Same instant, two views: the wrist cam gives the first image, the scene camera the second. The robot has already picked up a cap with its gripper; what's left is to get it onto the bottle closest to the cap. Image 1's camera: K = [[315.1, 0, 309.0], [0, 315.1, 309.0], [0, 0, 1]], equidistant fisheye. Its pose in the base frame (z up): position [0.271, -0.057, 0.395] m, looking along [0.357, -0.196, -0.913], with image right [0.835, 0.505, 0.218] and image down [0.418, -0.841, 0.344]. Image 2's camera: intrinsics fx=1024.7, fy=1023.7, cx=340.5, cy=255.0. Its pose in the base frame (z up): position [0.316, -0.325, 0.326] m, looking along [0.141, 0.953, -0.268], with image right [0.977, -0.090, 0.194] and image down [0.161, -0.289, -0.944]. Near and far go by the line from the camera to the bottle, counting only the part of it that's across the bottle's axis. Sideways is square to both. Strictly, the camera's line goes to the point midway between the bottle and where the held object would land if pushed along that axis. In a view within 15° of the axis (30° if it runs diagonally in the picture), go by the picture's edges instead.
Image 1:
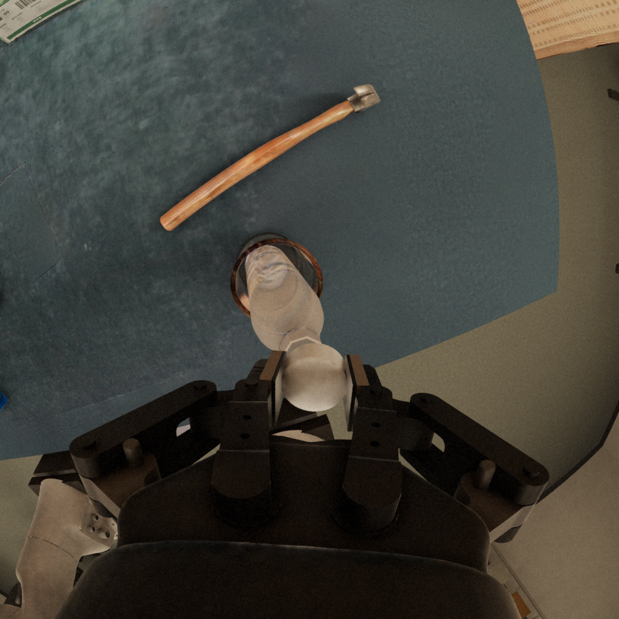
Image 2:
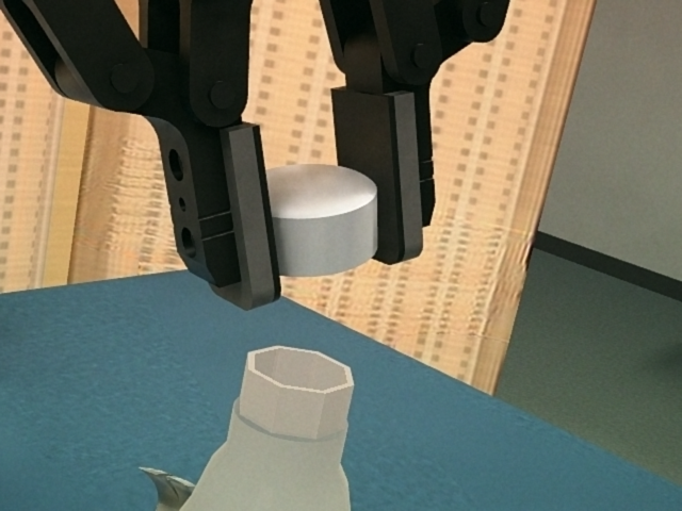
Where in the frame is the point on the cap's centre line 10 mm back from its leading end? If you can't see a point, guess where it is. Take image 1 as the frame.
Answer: (314, 382)
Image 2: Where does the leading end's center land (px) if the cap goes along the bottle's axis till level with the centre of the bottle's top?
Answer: (286, 357)
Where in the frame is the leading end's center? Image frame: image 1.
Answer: (315, 370)
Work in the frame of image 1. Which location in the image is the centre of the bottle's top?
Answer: (303, 356)
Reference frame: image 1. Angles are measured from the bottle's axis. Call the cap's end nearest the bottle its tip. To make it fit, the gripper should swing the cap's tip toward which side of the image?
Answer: Left
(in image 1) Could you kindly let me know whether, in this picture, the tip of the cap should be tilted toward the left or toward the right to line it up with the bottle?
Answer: The tip should be tilted toward the left.
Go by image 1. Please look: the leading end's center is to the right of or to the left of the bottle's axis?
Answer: right
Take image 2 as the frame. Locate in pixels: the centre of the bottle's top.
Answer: (300, 368)
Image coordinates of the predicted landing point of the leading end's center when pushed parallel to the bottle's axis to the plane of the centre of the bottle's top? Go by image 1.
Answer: (304, 346)
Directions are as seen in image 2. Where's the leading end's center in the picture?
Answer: (307, 246)
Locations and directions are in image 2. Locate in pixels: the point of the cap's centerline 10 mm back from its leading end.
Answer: (306, 203)
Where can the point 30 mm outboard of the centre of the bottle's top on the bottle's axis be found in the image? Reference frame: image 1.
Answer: (316, 385)
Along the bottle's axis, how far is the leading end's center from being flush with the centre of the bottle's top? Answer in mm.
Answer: 26 mm
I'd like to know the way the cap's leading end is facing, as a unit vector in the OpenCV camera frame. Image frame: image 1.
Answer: [0.05, -0.35, 0.93]
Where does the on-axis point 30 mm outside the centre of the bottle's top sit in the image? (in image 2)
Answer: (326, 239)
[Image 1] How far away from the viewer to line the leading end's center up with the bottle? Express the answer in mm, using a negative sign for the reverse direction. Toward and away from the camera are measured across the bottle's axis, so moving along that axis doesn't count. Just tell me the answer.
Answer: 6
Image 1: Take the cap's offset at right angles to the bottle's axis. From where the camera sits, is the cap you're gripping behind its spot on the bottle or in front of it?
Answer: In front
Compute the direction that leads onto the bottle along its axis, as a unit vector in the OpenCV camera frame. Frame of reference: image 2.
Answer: [-0.19, 0.94, 0.27]
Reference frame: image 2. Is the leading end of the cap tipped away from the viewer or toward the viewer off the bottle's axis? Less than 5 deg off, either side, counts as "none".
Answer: away
